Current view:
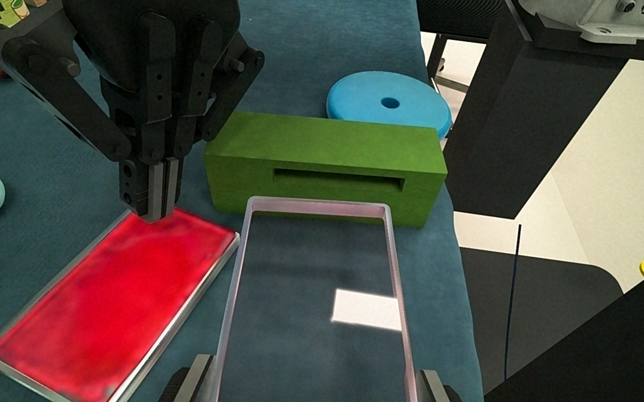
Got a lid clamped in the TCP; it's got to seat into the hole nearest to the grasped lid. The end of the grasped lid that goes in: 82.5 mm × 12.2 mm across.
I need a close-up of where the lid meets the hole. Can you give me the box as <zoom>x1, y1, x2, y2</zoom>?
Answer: <zoom>190, 82, 510, 402</zoom>
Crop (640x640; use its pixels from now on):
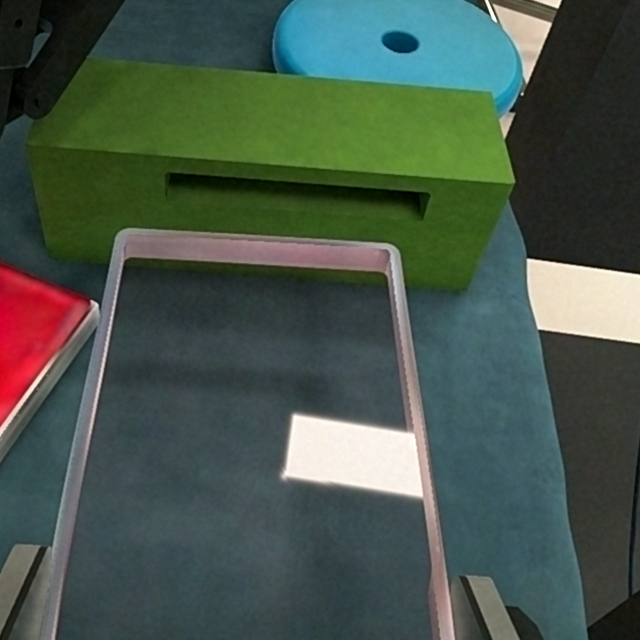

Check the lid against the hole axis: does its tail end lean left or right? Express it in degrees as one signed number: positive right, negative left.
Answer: 1

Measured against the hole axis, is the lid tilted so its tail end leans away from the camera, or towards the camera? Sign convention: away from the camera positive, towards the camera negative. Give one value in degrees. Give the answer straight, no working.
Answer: 0

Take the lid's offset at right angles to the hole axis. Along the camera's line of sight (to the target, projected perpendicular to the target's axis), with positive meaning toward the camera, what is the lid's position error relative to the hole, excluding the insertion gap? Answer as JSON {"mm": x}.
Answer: {"mm": 0.7}

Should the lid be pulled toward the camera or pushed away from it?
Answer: pushed
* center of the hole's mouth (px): (296,196)
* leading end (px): (257,246)
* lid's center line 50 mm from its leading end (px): (253,394)
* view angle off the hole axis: 45°
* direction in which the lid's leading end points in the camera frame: [0.02, -0.74, 0.67]
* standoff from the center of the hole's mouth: 22.1 mm
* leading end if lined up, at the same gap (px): (296,249)
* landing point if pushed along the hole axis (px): (260,194)
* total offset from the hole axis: 11.4 mm
